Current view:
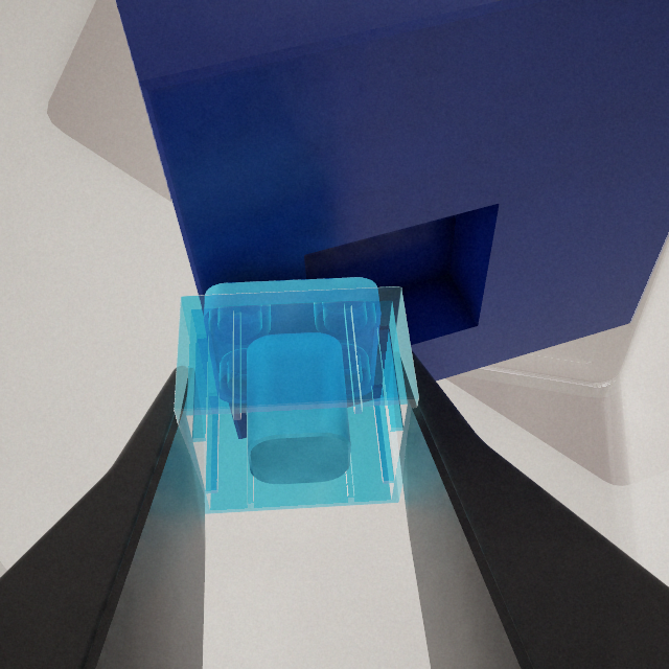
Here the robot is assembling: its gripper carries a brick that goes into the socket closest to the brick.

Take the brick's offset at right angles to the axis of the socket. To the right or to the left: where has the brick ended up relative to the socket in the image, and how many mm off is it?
To the left, 19.2 mm
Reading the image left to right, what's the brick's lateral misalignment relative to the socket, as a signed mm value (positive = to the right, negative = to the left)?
-19.2 mm
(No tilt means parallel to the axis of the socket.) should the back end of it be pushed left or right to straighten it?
right
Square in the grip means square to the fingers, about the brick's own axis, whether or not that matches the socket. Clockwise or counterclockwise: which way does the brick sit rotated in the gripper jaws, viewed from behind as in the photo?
Clockwise
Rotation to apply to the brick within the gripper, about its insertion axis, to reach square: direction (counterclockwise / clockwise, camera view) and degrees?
counterclockwise, 2°
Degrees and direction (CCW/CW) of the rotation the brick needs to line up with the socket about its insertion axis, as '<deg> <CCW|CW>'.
3 CCW
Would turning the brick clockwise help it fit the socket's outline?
No.
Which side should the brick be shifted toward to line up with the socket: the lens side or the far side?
the far side
